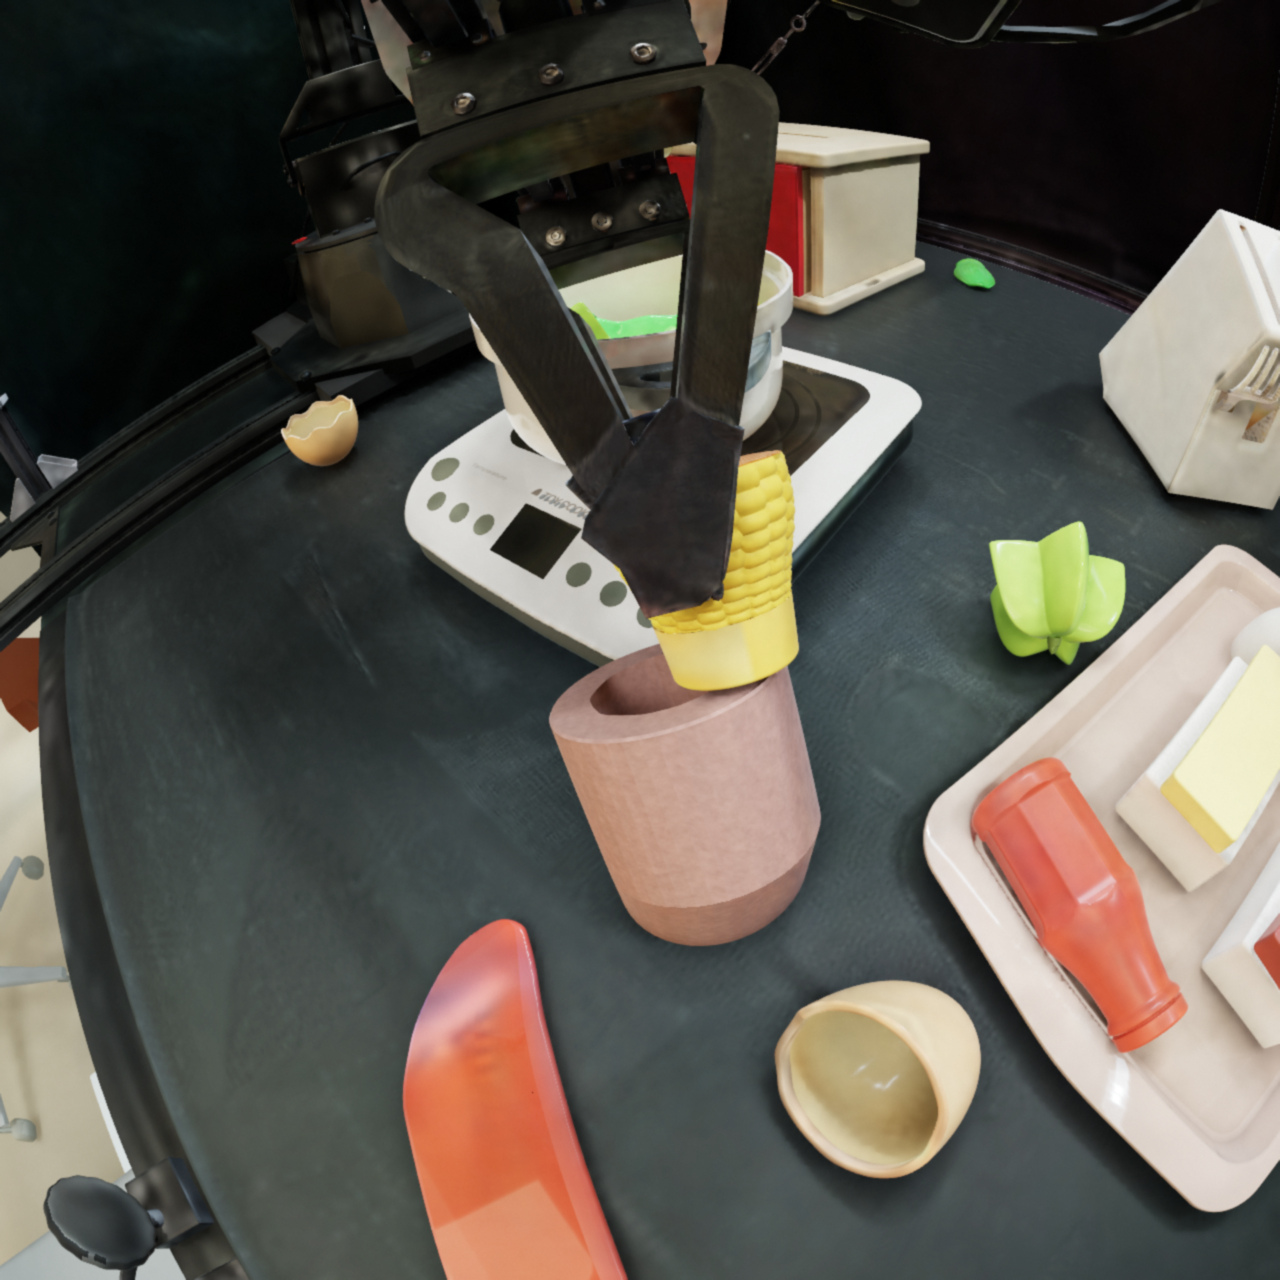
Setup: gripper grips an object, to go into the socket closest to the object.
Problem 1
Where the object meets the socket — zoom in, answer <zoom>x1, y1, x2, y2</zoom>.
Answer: <zoom>460, 330, 1060, 930</zoom>
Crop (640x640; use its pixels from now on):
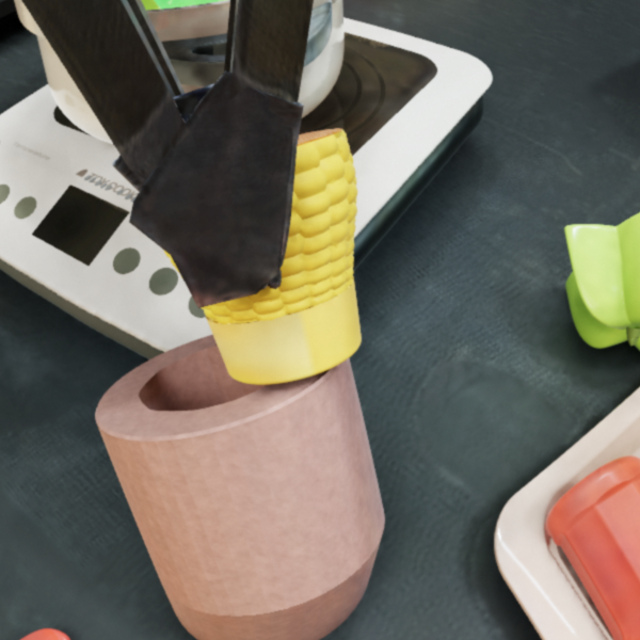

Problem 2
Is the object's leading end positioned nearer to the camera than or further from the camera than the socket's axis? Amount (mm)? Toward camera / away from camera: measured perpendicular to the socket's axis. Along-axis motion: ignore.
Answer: 7.0 mm nearer

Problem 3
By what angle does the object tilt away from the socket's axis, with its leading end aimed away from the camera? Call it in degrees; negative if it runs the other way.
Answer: -1
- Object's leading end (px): [295, 355]
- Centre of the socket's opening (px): [217, 372]
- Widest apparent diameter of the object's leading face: 138 px
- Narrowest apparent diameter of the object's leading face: 47 px
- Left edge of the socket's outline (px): [138, 395]
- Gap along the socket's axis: 1.2 mm
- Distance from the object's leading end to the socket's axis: 16.9 mm
